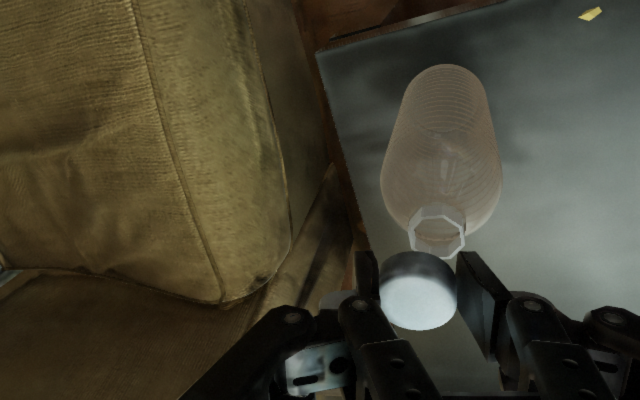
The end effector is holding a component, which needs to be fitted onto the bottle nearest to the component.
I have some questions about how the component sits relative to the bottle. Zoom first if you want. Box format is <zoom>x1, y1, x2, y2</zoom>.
<zoom>360, 190, 510, 340</zoom>
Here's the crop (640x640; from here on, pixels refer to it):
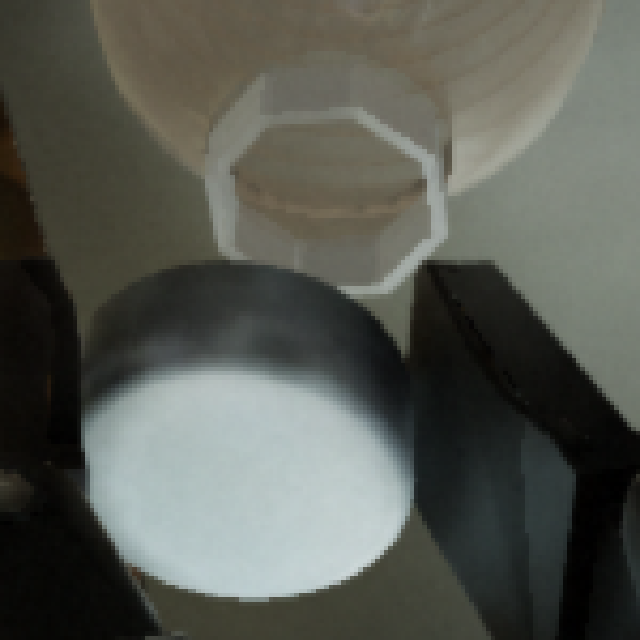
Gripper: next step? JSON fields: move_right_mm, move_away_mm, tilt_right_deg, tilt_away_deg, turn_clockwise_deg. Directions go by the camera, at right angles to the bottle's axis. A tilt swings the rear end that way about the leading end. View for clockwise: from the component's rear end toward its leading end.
{"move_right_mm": 7.0, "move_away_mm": -2.0, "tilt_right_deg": 0, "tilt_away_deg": -4, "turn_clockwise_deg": 0}
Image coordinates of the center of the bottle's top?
(324, 206)
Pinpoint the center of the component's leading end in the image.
(238, 384)
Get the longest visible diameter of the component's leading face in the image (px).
339
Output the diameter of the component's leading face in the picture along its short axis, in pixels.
239
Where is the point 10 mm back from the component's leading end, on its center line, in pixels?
(232, 464)
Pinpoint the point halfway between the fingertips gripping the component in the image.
(230, 357)
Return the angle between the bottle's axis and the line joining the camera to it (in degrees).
34
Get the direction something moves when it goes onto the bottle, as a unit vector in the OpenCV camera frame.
[0.24, -0.49, 0.84]
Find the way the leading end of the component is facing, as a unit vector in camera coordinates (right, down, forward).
[0.23, -0.55, 0.80]
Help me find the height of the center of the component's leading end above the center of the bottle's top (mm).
26.7
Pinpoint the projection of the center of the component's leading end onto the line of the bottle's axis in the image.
(319, 375)
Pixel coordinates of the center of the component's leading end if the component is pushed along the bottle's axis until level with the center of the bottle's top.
(253, 217)
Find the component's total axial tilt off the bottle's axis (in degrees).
4
